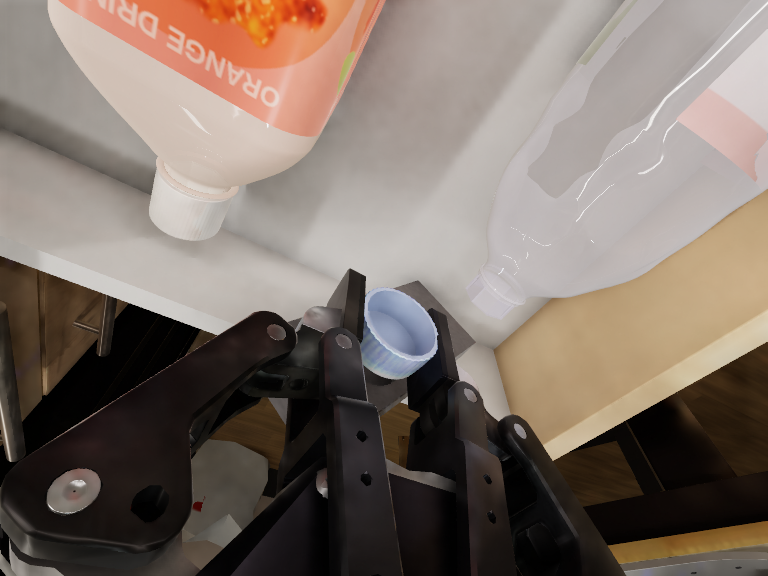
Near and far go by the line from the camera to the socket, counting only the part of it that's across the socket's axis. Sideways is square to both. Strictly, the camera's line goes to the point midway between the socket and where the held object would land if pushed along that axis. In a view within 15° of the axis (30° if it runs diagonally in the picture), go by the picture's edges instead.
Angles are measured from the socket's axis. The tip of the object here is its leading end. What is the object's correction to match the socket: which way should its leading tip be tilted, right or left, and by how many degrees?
Right, 2 degrees

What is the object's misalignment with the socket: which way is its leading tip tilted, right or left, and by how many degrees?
Left, 2 degrees

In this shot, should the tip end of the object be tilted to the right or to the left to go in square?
It should be tilted to the right.

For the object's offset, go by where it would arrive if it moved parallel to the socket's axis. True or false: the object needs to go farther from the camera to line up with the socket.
True

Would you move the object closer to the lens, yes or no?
No

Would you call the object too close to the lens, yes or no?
Yes
